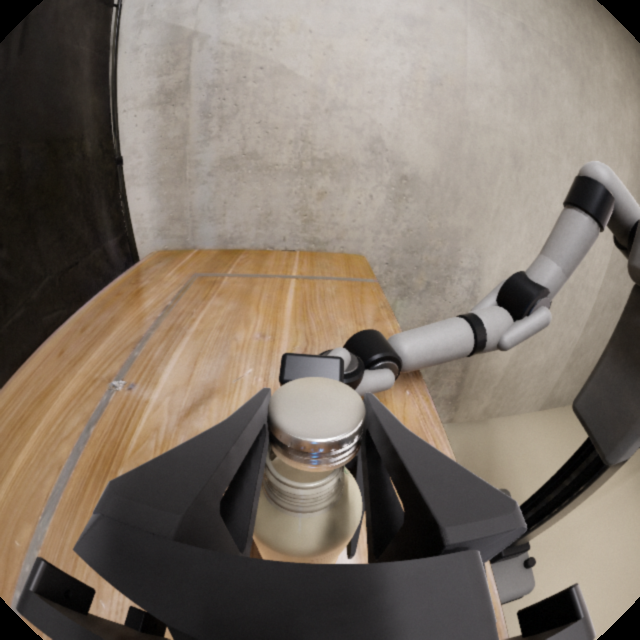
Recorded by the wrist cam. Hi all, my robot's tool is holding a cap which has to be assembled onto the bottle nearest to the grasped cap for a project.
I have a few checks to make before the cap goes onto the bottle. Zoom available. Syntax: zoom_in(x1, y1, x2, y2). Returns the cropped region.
zoom_in(220, 380, 380, 540)
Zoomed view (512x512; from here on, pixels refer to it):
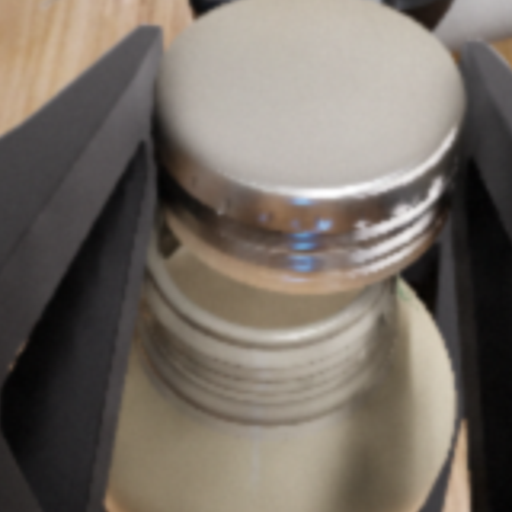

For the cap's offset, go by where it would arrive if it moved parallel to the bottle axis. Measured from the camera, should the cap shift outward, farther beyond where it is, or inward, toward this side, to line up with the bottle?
Inward

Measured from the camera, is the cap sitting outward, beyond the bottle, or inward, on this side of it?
Outward

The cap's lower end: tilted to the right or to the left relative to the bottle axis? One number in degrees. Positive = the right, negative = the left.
1

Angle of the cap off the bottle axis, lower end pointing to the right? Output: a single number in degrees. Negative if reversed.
1

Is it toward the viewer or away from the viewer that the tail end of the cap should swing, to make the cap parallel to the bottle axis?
Toward

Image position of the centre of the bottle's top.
[270, 230]

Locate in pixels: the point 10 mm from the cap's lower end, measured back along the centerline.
[308, 120]

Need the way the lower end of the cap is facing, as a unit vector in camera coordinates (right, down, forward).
[-0.05, 0.90, 0.43]

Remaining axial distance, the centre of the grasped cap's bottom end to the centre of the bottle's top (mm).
5 mm

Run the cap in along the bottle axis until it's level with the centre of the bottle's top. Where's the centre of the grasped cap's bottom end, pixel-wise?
[303, 194]

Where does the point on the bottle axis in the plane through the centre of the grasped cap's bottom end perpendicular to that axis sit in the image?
[271, 210]
